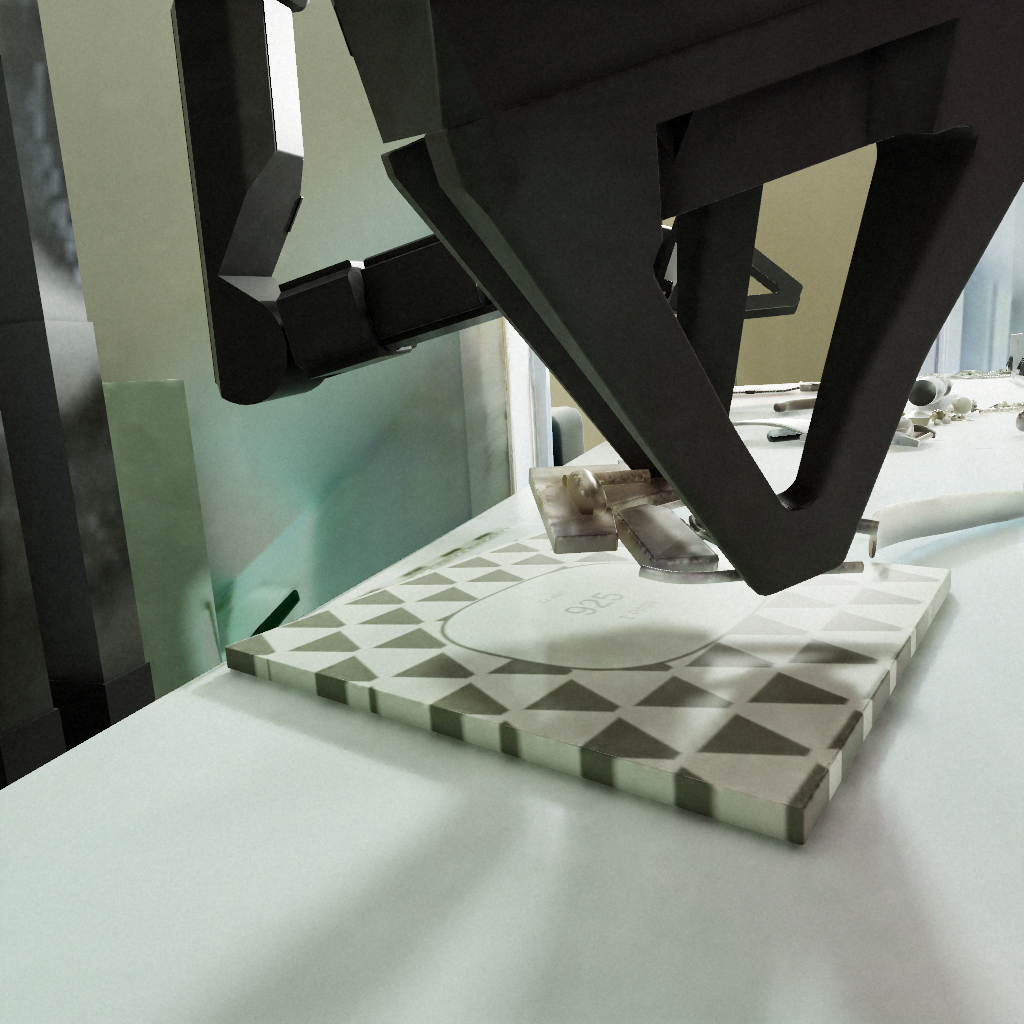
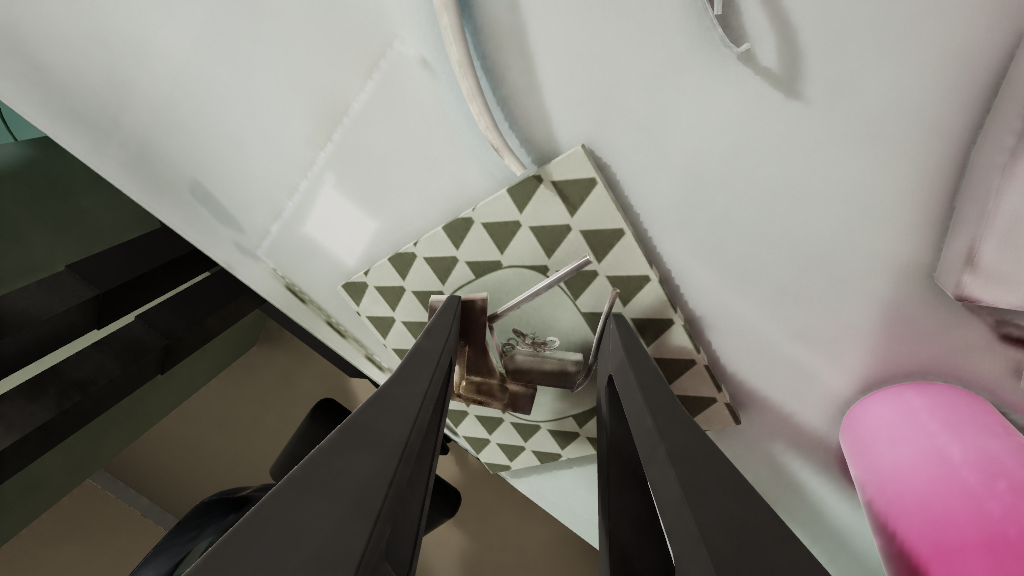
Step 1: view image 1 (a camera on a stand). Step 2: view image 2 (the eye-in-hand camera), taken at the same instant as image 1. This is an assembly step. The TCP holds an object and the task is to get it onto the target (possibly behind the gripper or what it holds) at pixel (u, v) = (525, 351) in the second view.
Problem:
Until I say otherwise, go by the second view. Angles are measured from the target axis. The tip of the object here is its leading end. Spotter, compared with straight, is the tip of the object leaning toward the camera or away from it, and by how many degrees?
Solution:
Away from the camera, 5°
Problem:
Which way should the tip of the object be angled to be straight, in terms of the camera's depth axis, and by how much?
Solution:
Toward the camera, 5°
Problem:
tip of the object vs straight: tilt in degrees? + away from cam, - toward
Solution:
+5°
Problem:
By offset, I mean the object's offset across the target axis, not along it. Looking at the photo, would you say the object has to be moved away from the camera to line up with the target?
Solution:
Yes
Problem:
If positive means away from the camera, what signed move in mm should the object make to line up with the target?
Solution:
+12.4 mm
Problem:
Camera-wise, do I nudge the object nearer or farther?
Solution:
farther
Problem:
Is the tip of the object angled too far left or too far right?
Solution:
Too far left
